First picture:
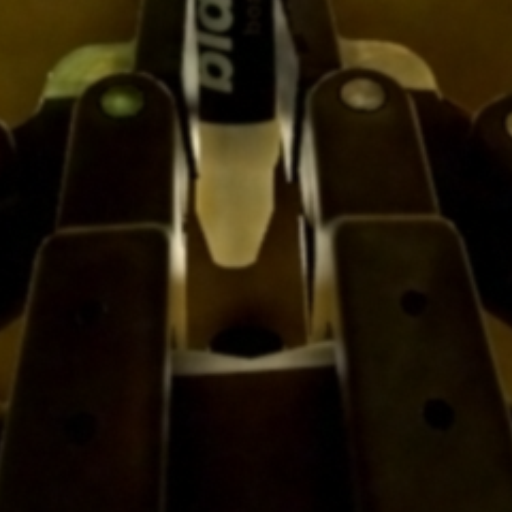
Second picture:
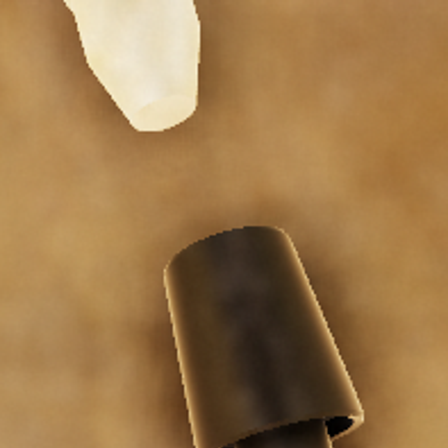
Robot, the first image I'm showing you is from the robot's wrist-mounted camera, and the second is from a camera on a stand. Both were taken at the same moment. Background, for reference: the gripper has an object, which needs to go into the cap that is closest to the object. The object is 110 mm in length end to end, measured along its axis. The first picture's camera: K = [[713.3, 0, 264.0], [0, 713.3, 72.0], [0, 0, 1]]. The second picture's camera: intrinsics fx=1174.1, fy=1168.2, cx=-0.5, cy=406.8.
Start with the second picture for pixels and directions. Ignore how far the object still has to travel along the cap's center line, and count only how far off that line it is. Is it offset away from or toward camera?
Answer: Toward
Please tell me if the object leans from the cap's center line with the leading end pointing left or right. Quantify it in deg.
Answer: 0°
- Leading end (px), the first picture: [234, 258]
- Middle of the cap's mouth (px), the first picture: [246, 345]
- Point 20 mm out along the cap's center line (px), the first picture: [247, 251]
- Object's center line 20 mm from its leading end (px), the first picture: [234, 157]
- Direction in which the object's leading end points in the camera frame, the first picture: [-0.01, 0.98, 0.18]
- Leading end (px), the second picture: [163, 113]
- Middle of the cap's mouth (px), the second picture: [226, 257]
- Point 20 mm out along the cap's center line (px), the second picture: [182, 112]
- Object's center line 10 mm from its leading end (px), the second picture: [143, 44]
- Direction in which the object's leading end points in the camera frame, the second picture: [0.22, 0.94, -0.27]
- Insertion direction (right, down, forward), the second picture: [0.21, 0.94, -0.28]
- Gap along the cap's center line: 19.5 mm
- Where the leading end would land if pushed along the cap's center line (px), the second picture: [205, 256]
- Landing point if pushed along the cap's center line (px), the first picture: [234, 351]
